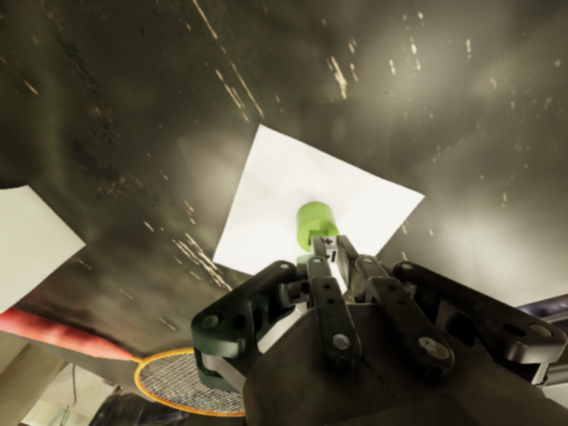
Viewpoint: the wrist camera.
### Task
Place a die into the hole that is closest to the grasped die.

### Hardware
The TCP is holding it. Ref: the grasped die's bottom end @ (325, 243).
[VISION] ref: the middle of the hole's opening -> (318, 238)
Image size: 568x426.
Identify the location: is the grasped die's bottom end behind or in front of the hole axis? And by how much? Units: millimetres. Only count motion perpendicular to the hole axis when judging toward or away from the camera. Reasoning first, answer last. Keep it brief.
Leading end at (325, 243), hole at (318, 238)
Gap along the axis ≈ 14.2 mm
Pushed straight in, it lands at (323, 232)
Its miss has a component of 4.3 px toward the viewer
Scale that way ≈ 0.92 px/mm
Offset = 4.3 / 0.92 = 4.7 mm
Answer: In front, 4.7 mm
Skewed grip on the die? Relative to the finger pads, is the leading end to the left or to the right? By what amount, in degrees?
Left, 1 degree
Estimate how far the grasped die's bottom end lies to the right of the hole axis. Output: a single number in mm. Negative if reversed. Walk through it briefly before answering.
Leading end at (325, 243), hole at (318, 238)
Gap along the axis ≈ 14.2 mm
Pushed straight in, it lands at (323, 232)
Its miss has a component of 5.9 px to the right
Scale that way ≈ 1.16 px/mm
Offset = 5.9 / 1.16 = 5.1 mm
Answer: +5.1
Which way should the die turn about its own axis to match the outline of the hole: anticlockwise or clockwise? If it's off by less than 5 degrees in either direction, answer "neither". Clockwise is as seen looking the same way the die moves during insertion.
neither
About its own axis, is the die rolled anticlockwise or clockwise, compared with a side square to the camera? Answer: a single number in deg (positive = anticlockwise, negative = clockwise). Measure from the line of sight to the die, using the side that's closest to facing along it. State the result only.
-17
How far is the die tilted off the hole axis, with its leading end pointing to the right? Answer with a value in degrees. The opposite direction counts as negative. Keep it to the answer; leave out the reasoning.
-1
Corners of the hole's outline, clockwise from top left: (309, 229), (329, 230), (326, 246), (307, 245)
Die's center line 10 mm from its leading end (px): (327, 251)
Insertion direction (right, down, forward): [0.03, -0.52, 0.86]
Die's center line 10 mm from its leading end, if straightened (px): (327, 251)
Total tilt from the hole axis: 1 degree
